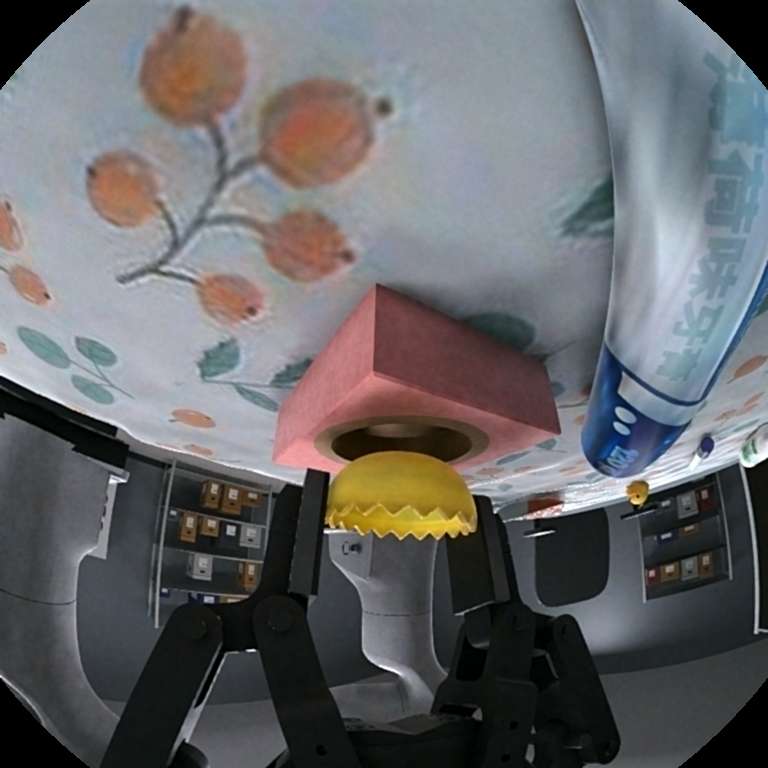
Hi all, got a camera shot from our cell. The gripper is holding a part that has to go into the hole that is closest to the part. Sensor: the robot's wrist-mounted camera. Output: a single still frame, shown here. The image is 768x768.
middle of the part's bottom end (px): x=402, y=464
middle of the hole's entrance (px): x=401, y=450
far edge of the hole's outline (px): x=401, y=468
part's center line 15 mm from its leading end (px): x=399, y=509
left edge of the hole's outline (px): x=332, y=450
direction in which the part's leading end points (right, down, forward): [0.08, -0.83, 0.55]
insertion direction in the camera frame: [0.01, -0.87, 0.49]
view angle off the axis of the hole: 72°
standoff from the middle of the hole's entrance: 4.8 mm
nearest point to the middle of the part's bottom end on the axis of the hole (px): x=401, y=464
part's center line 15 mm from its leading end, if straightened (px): x=402, y=510
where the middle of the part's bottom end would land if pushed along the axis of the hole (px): x=401, y=450
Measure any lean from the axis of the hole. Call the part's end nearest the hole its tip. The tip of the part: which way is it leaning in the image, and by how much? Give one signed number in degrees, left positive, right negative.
-4°
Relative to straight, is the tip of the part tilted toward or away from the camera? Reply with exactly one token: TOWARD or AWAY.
AWAY
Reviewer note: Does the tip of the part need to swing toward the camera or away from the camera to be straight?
The tip needs to swing 4° toward the camera.
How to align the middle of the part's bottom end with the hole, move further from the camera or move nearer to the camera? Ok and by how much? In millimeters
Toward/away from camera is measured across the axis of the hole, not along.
0.3 mm further
